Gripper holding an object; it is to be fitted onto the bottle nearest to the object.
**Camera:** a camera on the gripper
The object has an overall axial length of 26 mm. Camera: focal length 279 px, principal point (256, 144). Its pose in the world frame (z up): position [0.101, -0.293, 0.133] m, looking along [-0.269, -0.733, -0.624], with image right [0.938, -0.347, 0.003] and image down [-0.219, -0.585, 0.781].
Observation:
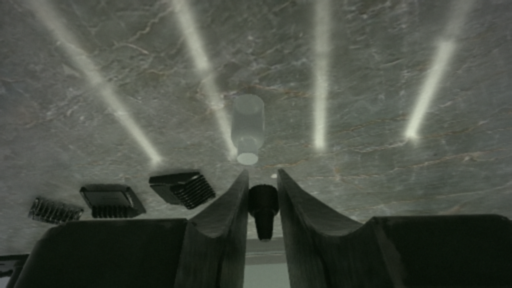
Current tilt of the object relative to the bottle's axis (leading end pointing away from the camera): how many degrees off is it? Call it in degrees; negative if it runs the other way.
1

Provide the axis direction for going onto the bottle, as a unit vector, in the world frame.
[0.00, 0.00, -1.00]

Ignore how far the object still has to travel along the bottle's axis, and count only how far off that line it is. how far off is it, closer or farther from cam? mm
farther, 2.7 mm

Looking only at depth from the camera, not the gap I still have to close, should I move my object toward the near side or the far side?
Toward the near side.

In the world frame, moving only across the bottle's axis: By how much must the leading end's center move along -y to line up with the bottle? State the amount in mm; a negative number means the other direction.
-5.4

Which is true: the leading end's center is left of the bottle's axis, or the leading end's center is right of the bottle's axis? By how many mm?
Right, 8.0 mm

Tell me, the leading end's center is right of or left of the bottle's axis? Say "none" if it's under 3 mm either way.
Right

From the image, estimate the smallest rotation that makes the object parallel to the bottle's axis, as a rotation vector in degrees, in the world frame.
[0, -2, 0]

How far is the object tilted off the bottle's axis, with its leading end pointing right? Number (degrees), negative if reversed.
-2

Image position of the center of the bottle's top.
(247, 159)

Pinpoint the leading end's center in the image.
(262, 191)

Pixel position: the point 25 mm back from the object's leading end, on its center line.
(265, 239)

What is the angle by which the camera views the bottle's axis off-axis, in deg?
54°

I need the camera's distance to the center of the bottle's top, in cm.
15.4 cm

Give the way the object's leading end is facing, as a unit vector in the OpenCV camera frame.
[-0.03, -0.77, 0.64]

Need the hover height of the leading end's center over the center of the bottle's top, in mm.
18.9 mm

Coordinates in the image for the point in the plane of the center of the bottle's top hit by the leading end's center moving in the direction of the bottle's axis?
(262, 161)

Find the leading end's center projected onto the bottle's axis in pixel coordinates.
(247, 189)
